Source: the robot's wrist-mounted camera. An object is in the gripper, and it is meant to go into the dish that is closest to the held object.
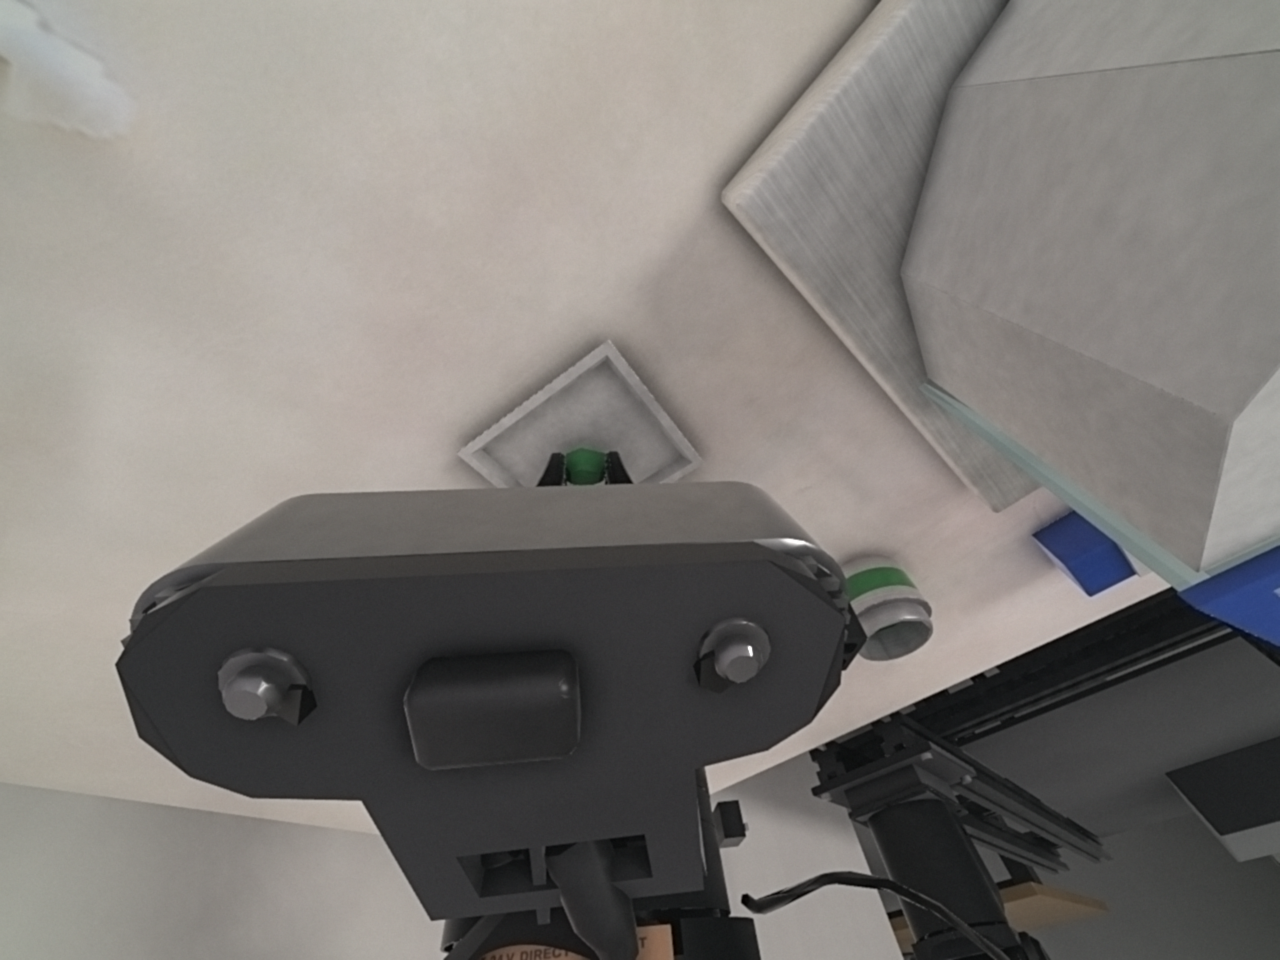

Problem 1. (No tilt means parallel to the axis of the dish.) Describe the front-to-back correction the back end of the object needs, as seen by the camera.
Leaning toward the camera
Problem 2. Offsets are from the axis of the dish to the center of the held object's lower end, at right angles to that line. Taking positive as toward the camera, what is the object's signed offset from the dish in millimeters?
+3.1 mm
